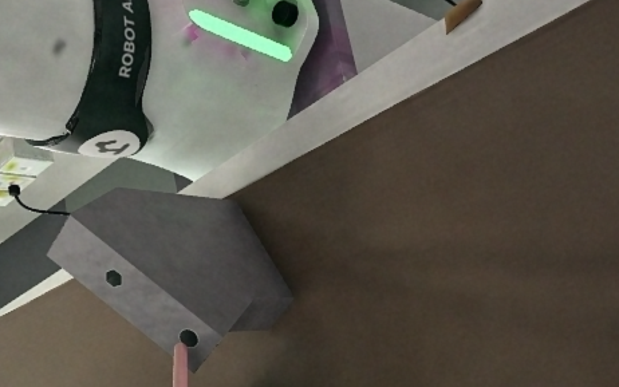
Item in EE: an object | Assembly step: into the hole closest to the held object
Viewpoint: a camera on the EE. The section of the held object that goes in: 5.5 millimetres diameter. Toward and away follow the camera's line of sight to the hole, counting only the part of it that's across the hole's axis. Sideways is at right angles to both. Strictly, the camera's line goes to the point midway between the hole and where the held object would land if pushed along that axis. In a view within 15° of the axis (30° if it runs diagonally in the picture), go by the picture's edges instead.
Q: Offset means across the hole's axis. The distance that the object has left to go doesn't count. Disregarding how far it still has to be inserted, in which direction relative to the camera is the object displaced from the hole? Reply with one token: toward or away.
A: away

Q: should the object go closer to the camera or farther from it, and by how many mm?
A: closer to the camera, 3.4 mm

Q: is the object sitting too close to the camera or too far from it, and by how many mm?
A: too far from the camera, 3.4 mm

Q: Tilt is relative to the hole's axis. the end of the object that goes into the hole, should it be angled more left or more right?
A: right
